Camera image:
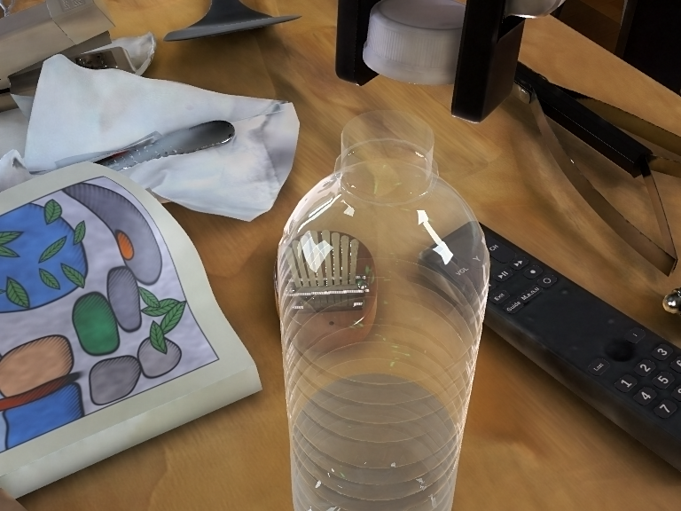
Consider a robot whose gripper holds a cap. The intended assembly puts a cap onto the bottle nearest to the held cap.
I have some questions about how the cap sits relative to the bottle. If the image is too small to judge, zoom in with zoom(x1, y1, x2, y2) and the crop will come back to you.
zoom(260, 0, 530, 270)
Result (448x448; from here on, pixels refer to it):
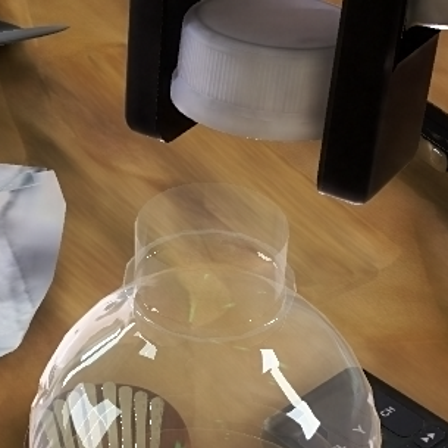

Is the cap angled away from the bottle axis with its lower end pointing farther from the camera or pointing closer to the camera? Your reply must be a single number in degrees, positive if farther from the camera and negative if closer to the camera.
-10

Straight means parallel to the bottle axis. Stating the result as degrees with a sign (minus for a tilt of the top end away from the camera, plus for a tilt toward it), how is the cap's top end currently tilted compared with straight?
-10°

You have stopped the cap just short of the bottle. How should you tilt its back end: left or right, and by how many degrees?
Left, 3°

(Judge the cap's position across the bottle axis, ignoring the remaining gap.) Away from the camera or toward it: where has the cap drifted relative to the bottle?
Away from it

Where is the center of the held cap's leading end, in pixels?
(267, 102)

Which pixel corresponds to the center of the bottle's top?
(209, 277)

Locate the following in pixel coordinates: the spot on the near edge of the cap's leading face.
(267, 141)

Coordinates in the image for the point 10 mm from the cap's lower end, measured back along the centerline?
(276, 34)

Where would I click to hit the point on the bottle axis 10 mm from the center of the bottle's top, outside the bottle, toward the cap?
(211, 225)

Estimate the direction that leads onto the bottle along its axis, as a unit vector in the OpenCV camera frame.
[0.00, 0.71, 0.70]

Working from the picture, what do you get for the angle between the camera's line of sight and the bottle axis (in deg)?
52

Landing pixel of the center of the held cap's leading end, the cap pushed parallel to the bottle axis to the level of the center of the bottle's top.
(255, 267)
